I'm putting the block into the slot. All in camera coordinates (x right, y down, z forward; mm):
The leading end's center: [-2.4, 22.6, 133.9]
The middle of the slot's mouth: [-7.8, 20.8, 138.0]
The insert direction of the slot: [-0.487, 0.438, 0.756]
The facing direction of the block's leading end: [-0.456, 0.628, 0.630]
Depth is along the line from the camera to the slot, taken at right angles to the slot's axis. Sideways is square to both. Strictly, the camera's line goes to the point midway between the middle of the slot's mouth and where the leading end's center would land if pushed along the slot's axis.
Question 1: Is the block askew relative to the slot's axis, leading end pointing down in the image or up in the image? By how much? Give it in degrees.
down, 11 deg
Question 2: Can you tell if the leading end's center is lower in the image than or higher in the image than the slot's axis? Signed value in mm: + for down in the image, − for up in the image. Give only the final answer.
+4.9
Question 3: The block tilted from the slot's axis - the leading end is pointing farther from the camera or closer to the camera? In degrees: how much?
closer, 8 deg
